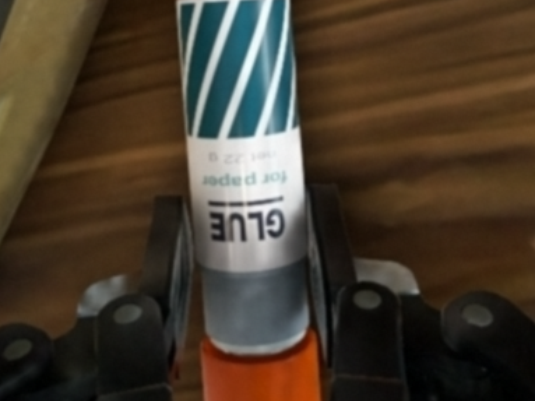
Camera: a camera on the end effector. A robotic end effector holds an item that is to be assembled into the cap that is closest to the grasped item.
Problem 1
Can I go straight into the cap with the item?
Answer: Yes. It's lined up and straight, so slide it straight in.

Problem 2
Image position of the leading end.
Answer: (258,337)

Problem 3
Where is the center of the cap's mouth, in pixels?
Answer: (257,339)

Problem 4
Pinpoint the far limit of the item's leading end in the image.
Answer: (256,319)

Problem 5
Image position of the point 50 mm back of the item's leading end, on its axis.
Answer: (241,125)

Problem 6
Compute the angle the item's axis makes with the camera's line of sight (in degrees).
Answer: 68°

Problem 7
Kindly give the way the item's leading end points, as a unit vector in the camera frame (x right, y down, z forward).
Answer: [0.08, 1.00, -0.01]

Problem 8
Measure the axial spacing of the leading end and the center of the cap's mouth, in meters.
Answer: 0.000 m

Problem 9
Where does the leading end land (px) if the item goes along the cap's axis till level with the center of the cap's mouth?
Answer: (258,339)
